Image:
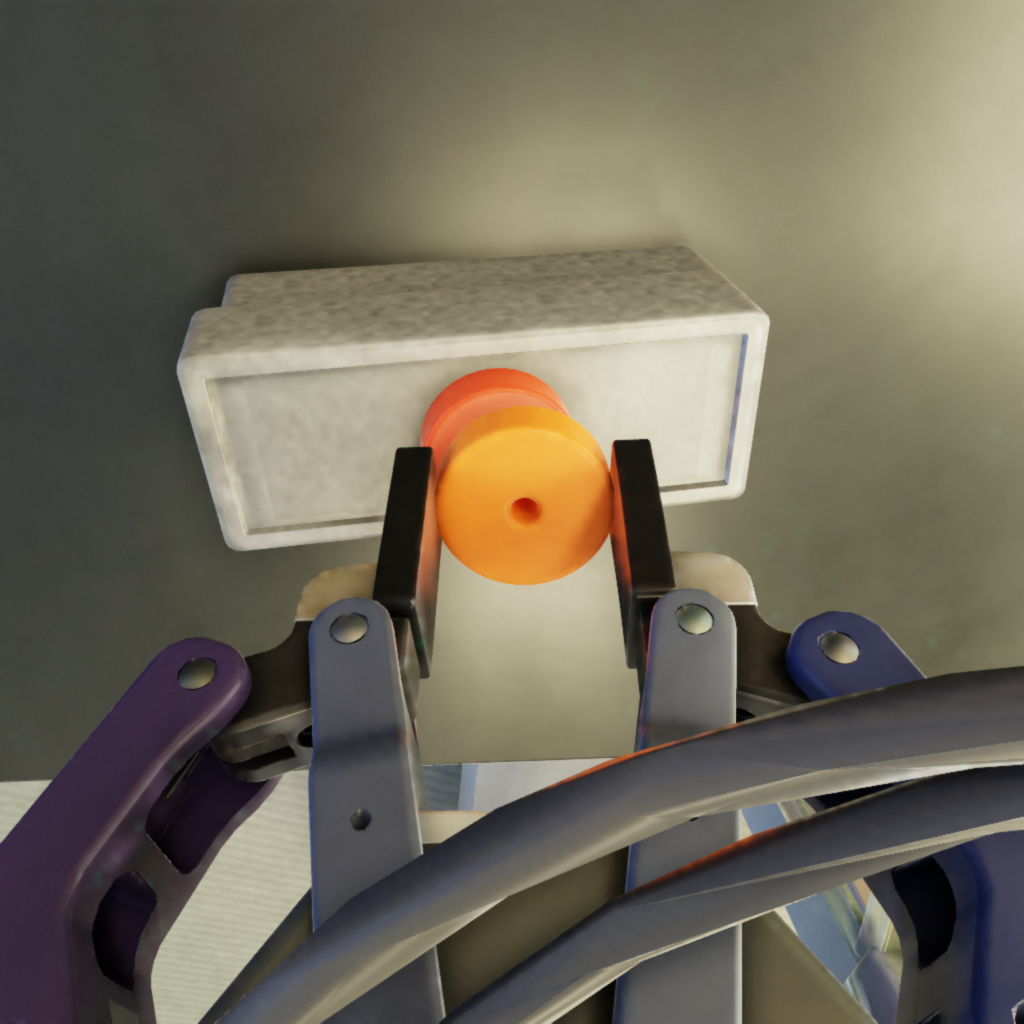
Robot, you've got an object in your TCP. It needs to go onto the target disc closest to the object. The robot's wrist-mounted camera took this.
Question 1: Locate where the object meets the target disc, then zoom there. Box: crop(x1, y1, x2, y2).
crop(370, 300, 680, 610)
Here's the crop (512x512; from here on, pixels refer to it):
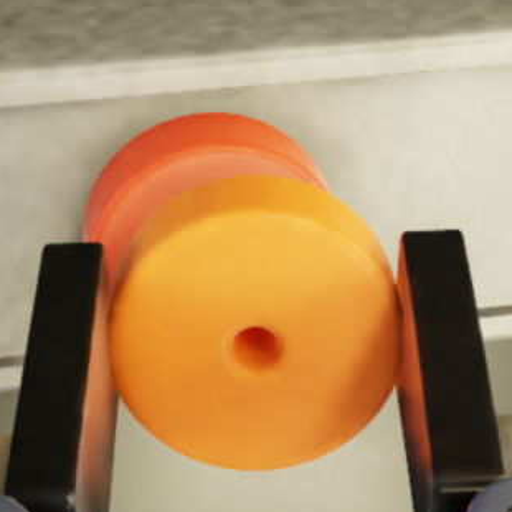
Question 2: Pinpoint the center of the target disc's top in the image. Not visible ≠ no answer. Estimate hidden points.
[218, 268]
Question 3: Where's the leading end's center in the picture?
[253, 304]
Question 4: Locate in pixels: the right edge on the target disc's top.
[345, 229]
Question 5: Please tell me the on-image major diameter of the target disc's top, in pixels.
263 px
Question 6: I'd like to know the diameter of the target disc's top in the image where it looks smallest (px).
227 px
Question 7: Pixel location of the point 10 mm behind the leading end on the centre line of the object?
[255, 344]
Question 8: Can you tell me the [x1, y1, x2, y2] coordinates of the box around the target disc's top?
[86, 144, 346, 376]
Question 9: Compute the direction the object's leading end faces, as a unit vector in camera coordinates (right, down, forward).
[0.00, -0.49, 0.87]
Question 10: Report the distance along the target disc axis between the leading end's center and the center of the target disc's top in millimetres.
12.5 mm
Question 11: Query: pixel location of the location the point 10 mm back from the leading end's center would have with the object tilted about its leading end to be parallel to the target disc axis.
[268, 348]
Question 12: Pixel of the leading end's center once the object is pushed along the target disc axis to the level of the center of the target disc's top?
[238, 255]
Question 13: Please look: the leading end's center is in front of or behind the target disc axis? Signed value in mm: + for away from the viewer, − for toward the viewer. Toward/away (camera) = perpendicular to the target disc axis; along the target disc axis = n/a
-1.0
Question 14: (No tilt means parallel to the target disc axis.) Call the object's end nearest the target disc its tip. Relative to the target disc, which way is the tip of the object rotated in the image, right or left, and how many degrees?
Right, 7.3 degrees
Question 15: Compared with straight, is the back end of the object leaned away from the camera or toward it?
Toward the camera
